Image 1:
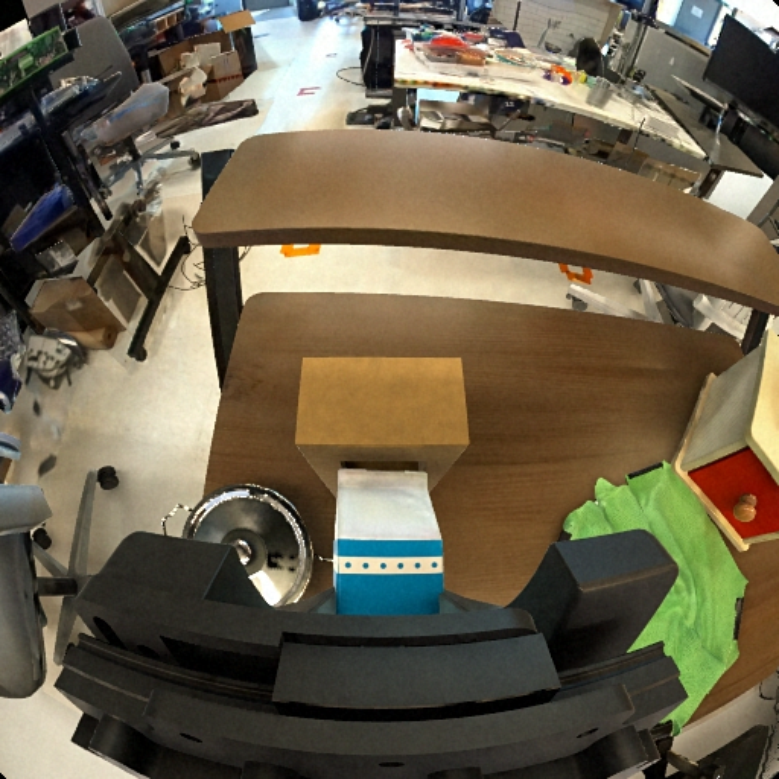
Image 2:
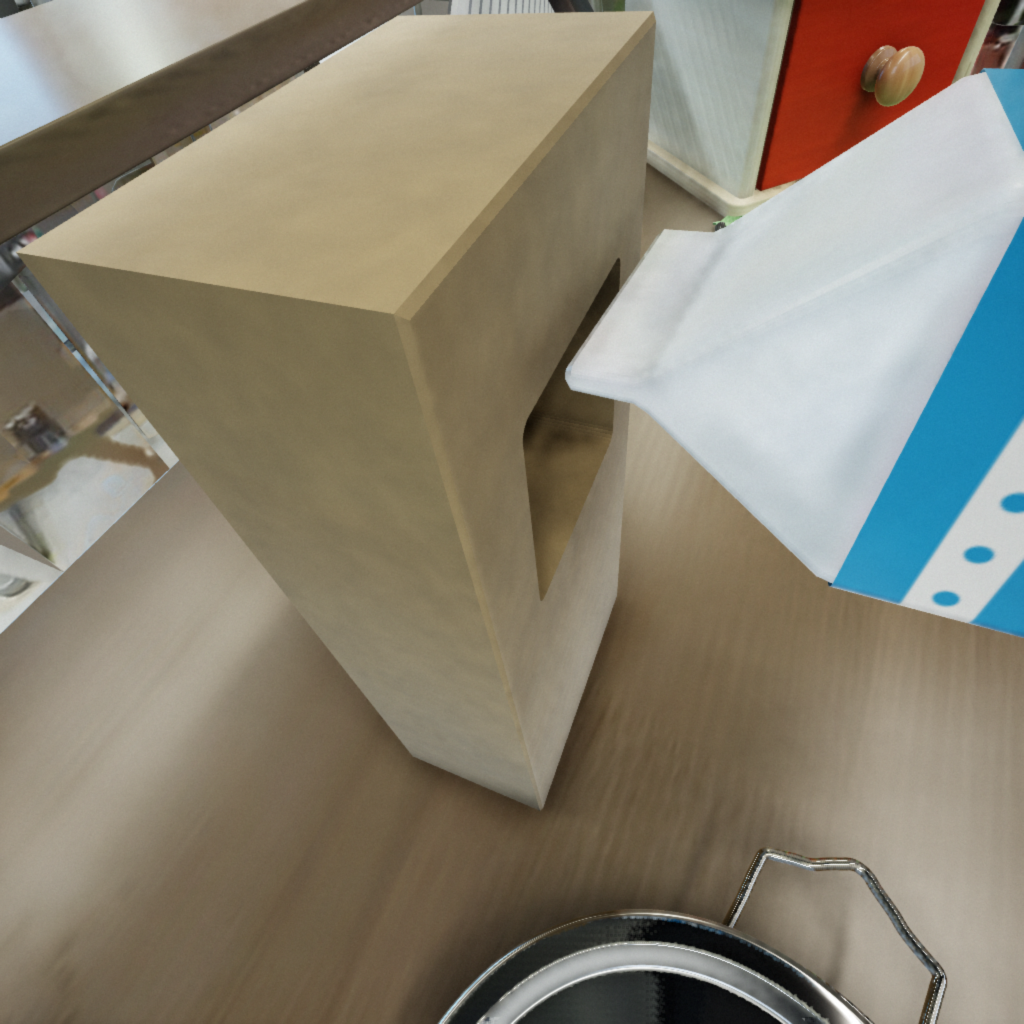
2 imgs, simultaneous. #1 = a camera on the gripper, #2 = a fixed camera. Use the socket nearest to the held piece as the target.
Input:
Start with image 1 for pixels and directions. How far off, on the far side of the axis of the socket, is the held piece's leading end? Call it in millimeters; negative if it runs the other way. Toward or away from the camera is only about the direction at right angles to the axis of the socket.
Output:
-25.1

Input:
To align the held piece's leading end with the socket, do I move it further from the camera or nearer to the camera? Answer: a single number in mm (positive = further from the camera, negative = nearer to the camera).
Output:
25.1

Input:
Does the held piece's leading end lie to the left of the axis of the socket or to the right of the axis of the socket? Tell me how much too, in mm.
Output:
0.2 mm right

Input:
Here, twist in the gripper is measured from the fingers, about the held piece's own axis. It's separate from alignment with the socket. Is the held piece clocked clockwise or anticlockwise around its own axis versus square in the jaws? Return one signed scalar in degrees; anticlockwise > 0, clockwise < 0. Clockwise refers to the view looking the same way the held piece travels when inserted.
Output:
-8

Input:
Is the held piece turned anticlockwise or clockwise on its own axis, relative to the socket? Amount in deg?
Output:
7 degrees clockwise

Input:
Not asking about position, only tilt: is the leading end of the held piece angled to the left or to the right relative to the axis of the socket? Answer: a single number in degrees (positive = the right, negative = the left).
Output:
0

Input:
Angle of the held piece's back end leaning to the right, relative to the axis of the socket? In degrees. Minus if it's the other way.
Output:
0
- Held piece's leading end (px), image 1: [383, 470]
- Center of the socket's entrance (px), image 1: [382, 470]
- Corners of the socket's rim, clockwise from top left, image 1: [338, 461], [428, 460], [419, 477], [345, 477]
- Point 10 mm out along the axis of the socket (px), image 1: [382, 490]
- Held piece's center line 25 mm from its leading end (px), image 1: [383, 528]
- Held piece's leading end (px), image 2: [617, 296]
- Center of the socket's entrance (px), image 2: [579, 436]
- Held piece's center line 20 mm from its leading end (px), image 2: [795, 321]
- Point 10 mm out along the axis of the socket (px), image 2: [642, 450]
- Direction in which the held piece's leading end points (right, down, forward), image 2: [-0.92, -0.25, 0.31]
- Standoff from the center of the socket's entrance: 5.2 mm
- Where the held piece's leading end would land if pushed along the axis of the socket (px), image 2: [575, 291]
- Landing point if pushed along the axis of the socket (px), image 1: [383, 458]
